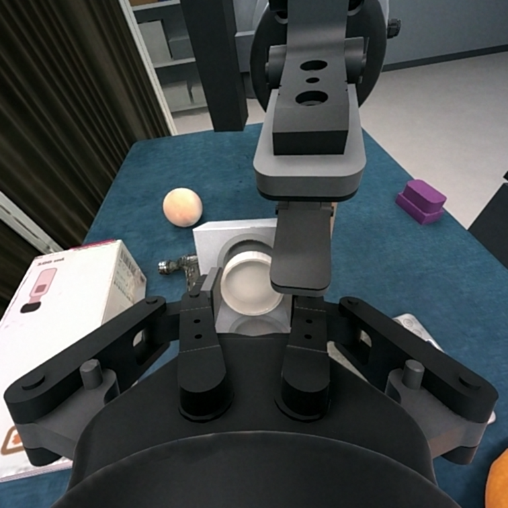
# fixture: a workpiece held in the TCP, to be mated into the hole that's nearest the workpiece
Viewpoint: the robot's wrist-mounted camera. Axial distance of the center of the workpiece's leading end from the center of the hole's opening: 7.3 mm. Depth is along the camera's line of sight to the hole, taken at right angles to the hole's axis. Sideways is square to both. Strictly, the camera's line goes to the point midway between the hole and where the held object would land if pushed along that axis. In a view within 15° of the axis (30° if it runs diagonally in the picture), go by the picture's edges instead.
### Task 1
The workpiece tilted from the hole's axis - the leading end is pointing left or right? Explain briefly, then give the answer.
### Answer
Leading end at (252, 278)
10 mm back along its center line: (252, 284)
If it were straight, that would be at (249, 284)
The difference has a component of 2.8 px right
At about 1.52 px/mm, that's 2.8 / 1.52 = 1.8 mm
Its rear end leans asin(1.8 / 10) = 10° that way, so its leading end points left
Answer: left
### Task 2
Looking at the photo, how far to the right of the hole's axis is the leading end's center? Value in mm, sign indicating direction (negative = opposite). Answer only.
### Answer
3.2
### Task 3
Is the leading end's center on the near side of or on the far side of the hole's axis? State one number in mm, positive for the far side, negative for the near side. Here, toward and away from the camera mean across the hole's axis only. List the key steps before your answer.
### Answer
Leading end at (252, 278), hole at (252, 269)
Gap along the axis ≈ 7.3 mm
Pushed straight in, it lands at (254, 274)
Its miss has a component of 2.7 px to the far side
Scale that way ≈ 1.25 px/mm
Offset = 2.7 / 1.25 = 2.2 mm
Answer: 2.2
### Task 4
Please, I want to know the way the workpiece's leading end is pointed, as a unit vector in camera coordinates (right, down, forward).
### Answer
[0.01, -0.32, 0.95]
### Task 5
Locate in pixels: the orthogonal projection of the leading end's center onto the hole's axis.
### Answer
(249, 273)
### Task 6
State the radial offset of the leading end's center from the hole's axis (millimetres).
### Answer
3.9 mm
